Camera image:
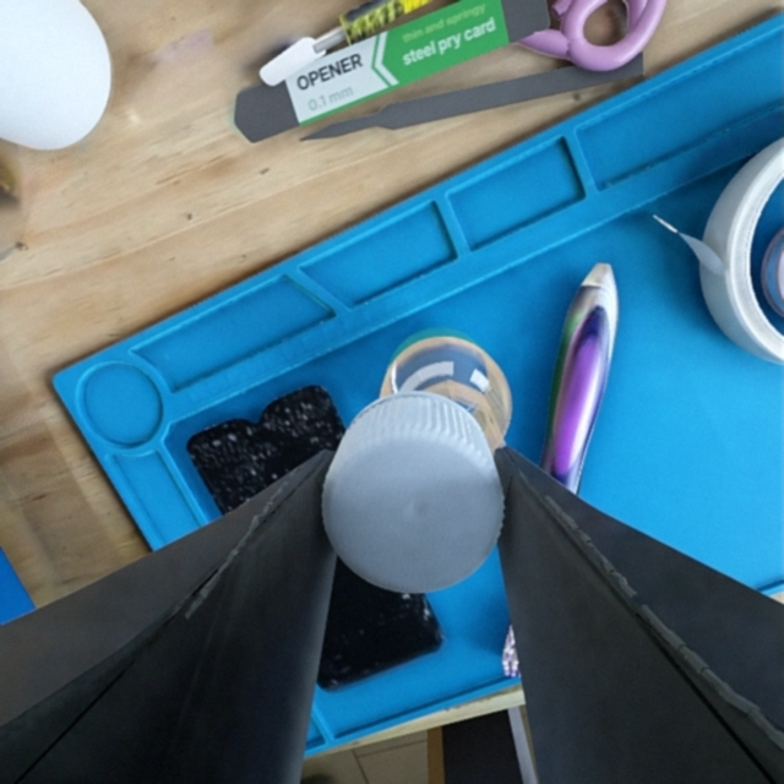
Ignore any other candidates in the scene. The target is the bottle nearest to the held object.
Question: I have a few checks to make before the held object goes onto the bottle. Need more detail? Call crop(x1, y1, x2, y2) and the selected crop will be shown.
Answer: crop(220, 340, 530, 650)
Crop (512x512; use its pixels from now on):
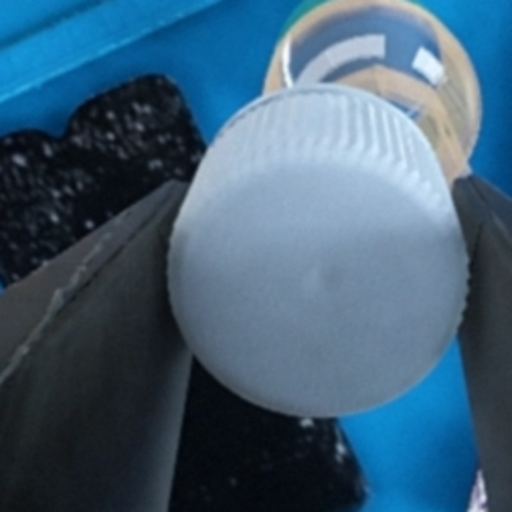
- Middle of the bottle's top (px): [384, 172]
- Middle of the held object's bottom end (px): [320, 202]
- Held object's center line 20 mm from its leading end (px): [316, 274]
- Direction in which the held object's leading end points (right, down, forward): [0.06, -0.24, 0.97]
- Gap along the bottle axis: 22.9 mm
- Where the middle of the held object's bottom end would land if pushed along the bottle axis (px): [320, 150]
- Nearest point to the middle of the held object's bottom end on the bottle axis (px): [397, 229]
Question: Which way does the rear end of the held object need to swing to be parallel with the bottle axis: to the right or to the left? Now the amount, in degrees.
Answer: Right, 1 degree
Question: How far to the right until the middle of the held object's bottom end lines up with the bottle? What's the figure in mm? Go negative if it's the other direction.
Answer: 9.5
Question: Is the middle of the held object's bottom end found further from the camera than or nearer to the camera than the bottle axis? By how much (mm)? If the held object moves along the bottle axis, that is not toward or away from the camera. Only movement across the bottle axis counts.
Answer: Nearer, 4.7 mm
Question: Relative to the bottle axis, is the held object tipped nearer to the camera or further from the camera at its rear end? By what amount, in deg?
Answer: Further, 1 degree
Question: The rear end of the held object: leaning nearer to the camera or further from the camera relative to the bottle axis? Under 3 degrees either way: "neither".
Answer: neither
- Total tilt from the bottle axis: 2 degrees
